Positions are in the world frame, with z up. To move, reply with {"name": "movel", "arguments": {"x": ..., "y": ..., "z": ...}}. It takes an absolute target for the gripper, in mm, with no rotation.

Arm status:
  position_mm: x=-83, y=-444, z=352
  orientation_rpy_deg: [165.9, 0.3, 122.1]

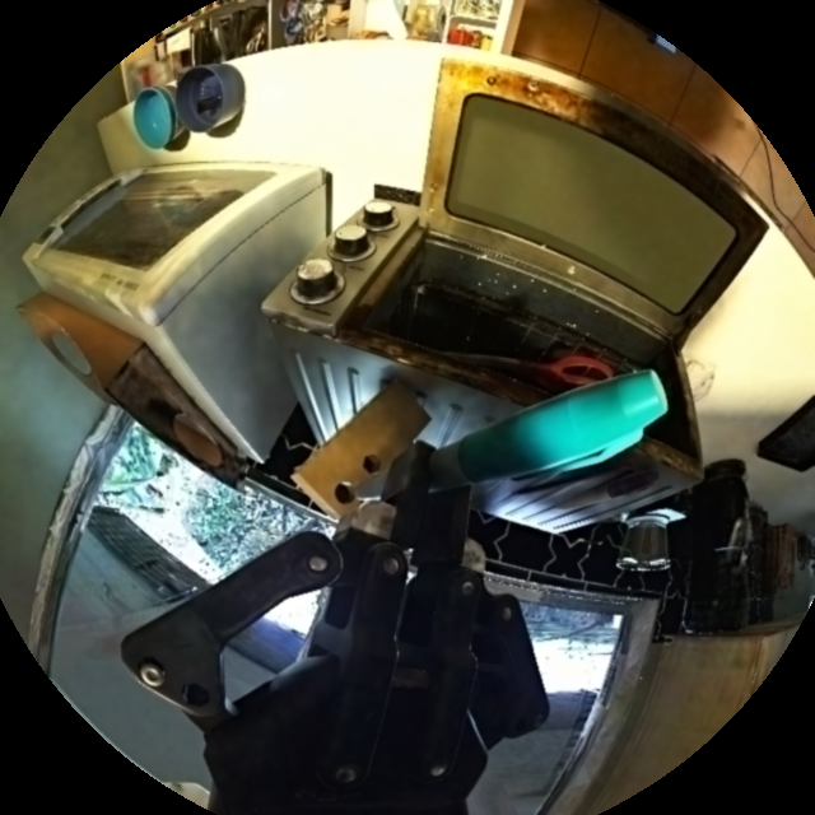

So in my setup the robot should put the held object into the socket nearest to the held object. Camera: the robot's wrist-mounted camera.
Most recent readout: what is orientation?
[165.9, 0.3, 122.1]

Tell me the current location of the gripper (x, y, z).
x=-83, y=-444, z=352

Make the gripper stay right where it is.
{"name": "movel", "arguments": {"x": -83, "y": -444, "z": 352}}
